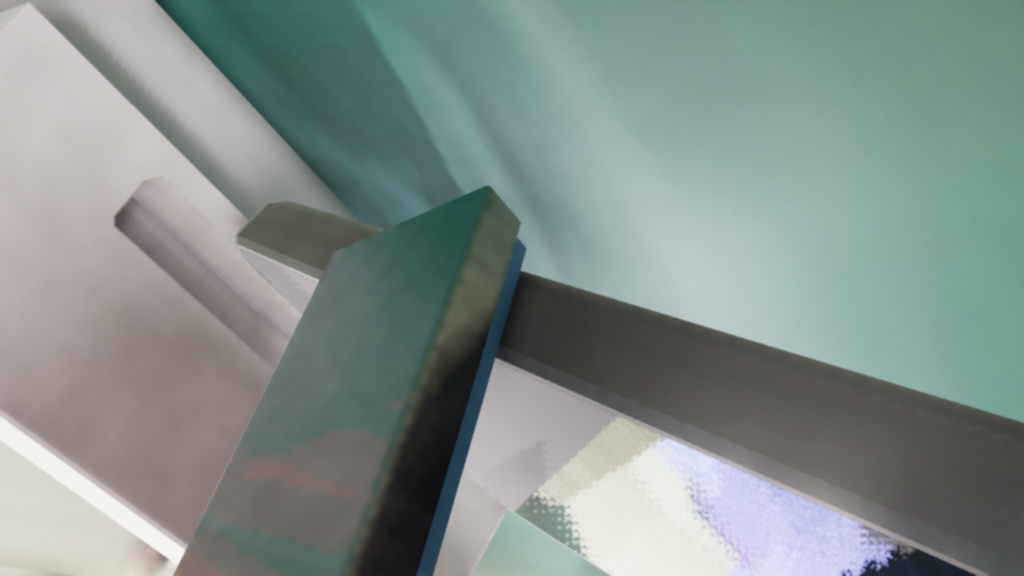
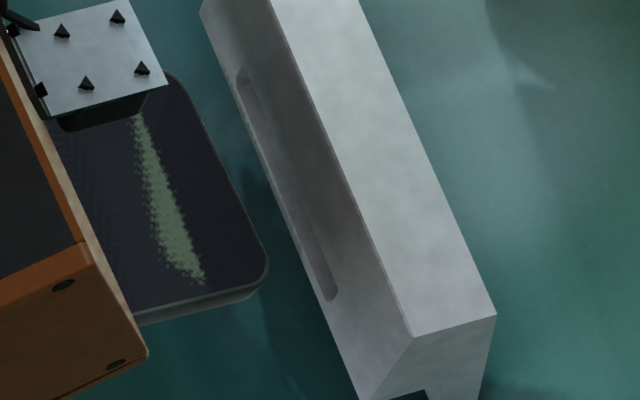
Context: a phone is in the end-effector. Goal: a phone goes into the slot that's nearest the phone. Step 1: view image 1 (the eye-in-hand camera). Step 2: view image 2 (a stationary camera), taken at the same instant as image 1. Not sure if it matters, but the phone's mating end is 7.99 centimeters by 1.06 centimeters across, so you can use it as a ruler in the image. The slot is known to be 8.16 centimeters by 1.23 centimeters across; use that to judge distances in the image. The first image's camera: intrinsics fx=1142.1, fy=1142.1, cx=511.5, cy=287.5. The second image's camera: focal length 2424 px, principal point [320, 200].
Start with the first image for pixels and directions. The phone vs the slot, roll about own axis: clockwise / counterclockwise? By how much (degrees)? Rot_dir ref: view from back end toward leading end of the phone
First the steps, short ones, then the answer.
Across its leading end, its midline runs from [368, 380] to [404, 339]
Matched to the slot, that would run from [369, 380] to [404, 338]
So it's rolled about 1° clockwise
=> Clockwise, 1 deg
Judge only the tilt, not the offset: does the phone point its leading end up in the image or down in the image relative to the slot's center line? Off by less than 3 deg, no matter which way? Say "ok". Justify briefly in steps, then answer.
Leading end at [386, 359]
50 mm back along its center line: [533, 436]
If it were straight, that would be at [590, 386]
The difference has a component of 56.0 px down in the image
At about 6.77 px/mm, that's 56.0 / 6.77 = 8.3 mm
Its back end leans asin(8.3 / 50) = 10° that way, so its leading end points up in the image
=> Up
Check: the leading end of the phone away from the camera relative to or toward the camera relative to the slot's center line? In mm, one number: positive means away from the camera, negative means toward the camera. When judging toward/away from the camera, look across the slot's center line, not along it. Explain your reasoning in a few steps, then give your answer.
The first image: leading end at [386, 359], slot at [289, 341]
The second image: leading end at [220, 177], slot at [285, 183]
Let g be the gap along the axis, d the offset away from the first image's camera, and s the offset downward in the first image
s ≈ 1.1 mm
In the first image it looks 17.7 mm out along the axis: 0.55 g + 0.84 d = 17.7
In the second image it looks 18.9 mm out along the axis: 0.93 g + 0.3 d - 0.22 s = 18.9
Solving: g = 17.5 mm, d = 9.6 mm
=> 9.6
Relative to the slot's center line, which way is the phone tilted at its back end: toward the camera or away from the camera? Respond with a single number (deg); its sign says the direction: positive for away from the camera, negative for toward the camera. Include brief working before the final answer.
Leading end at [386, 359]
50 mm back along its center line: [533, 436]
If it were straight, that would be at [590, 386]
The difference has a component of 43.2 px toward the camera
At about 4.59 px/mm, that's 43.2 / 4.59 = 9.4 mm
Its back end leans asin(9.4 / 50) = 11° that way, so its leading end points away from the camera
=> -11
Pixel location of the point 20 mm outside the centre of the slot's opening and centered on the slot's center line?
[353, 349]
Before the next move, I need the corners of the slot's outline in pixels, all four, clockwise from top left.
[154, 167], [432, 436], [402, 485], [109, 221]
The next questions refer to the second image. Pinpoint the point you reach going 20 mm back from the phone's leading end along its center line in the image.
[168, 188]
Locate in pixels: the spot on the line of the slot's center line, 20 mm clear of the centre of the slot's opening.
[226, 198]
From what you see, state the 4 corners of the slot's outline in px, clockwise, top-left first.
[243, 62], [339, 290], [328, 307], [234, 81]
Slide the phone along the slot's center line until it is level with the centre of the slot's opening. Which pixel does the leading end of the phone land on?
[271, 165]
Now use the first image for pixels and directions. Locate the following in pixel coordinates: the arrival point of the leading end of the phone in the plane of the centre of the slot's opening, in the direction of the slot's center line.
[331, 352]
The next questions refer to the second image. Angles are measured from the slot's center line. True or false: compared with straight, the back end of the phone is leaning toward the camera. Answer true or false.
true
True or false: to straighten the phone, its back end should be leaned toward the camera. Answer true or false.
false
